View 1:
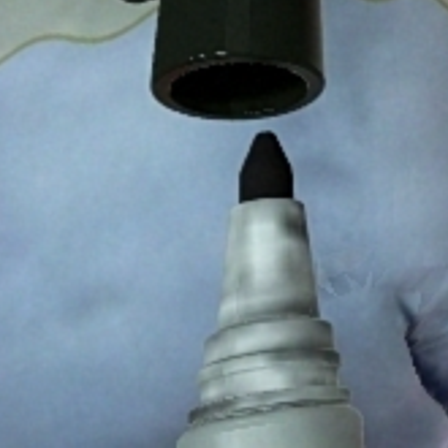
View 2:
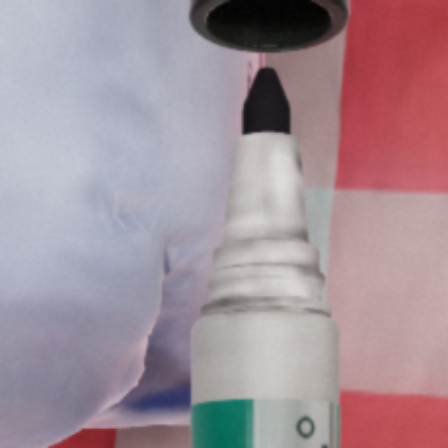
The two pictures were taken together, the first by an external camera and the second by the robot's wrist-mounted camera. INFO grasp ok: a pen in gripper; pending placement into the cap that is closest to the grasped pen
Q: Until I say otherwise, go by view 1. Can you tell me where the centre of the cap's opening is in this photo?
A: (239, 90)
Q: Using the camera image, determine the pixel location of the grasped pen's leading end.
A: (265, 133)
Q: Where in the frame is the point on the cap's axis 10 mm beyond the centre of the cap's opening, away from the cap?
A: (237, 190)
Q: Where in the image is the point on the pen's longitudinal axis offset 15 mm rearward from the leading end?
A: (268, 287)
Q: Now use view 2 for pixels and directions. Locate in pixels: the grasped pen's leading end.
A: (266, 69)
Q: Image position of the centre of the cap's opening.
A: (268, 22)
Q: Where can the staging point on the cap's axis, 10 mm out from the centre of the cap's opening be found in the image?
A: (267, 120)
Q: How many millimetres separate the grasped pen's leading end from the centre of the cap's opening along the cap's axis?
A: 3 mm
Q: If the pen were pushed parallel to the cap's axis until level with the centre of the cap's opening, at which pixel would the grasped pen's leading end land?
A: (267, 40)
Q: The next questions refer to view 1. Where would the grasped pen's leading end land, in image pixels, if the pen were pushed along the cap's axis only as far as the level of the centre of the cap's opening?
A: (265, 105)
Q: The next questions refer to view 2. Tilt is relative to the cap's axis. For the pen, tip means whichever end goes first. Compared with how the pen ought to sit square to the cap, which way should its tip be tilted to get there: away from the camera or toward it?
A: Away from the camera
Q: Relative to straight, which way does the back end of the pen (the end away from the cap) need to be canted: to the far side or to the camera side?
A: Camera side
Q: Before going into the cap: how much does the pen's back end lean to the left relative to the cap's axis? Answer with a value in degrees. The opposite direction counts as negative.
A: -0.9
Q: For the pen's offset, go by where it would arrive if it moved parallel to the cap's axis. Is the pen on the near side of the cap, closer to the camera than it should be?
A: No
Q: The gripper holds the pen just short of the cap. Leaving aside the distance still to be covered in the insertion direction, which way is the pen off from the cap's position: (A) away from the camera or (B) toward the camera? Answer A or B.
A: A
